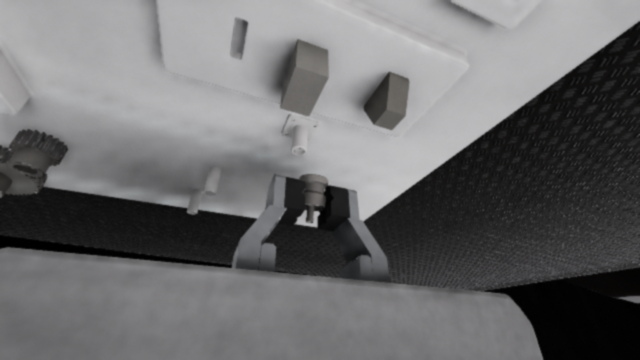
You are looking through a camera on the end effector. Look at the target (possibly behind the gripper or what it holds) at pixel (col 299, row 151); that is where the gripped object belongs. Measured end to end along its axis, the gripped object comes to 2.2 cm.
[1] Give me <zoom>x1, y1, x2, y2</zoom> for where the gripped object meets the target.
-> <zoom>220, 120, 350, 250</zoom>
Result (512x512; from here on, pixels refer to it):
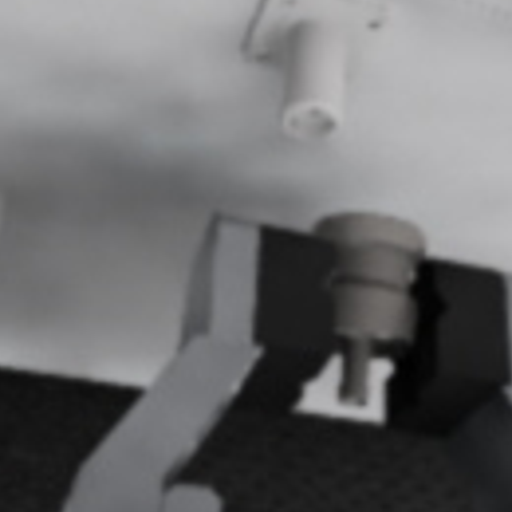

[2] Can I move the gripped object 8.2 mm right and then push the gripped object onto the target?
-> Not yet. That move goes the wrong way. Swing the gripped object's back end 4° right and 12° towards the camera, pivoting on its leading end. Move the gripped object 8.2 mm left. Then push it straight on.
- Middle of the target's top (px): (311, 123)
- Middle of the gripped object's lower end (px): (369, 232)
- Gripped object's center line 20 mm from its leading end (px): (353, 386)
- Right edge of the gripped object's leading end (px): (427, 238)
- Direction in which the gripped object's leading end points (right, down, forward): [0.09, -0.94, 0.33]
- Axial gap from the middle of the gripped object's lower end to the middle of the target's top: 17.1 mm
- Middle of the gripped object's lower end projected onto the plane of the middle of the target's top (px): (371, 124)
